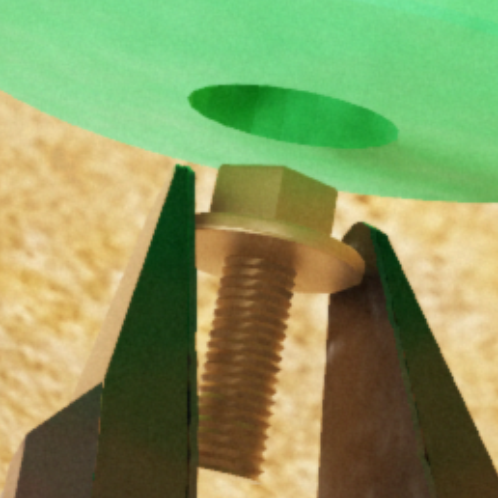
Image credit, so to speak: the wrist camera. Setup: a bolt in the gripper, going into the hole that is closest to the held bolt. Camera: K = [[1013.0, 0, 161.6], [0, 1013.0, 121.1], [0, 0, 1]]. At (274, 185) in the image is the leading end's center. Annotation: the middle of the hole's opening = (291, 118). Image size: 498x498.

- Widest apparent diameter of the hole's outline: 215 px
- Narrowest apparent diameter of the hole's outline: 53 px
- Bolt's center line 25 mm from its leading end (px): (227, 445)
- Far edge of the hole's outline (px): (287, 142)
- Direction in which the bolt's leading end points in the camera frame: [0.21, -0.90, 0.37]
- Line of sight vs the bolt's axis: 71°
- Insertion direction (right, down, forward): [0.20, -0.95, 0.22]
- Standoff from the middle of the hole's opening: 6.6 mm
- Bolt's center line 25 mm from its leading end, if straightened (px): (227, 446)
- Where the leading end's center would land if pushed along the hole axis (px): (285, 121)
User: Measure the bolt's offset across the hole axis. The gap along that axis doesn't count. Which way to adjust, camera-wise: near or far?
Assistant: Near.
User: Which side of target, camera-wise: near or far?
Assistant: Far.
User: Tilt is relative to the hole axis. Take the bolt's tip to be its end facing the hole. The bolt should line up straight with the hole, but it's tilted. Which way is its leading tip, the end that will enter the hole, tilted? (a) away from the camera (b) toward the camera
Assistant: a
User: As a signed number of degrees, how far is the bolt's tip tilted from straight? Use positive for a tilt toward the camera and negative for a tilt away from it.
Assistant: -9°
